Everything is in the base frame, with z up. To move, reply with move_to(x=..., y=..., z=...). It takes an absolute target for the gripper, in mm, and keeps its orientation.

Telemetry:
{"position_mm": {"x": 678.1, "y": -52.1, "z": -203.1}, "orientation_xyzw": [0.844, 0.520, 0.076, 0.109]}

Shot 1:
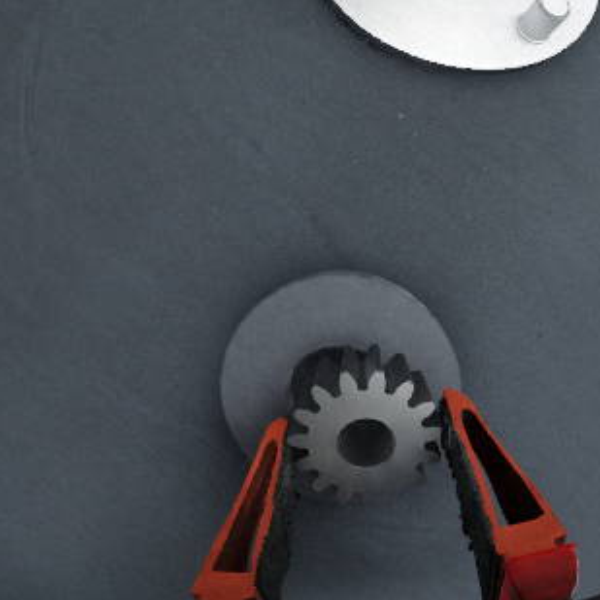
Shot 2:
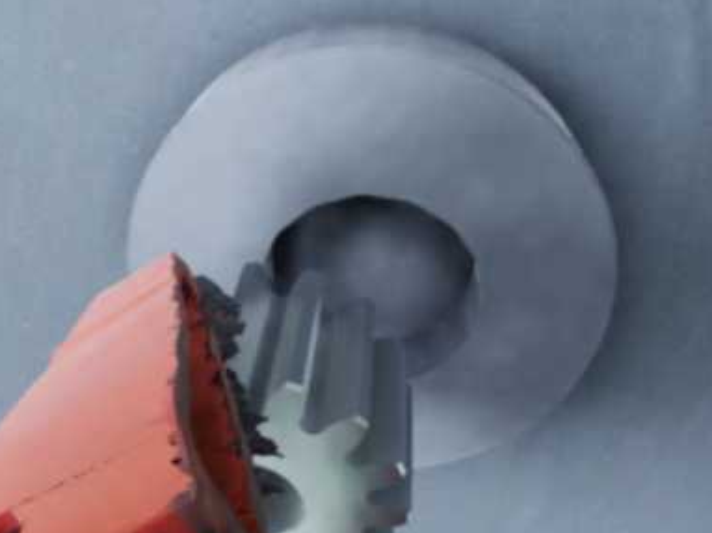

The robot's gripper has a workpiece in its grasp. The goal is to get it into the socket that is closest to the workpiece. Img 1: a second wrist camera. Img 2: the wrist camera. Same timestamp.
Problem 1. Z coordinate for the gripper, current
-203.1 mm
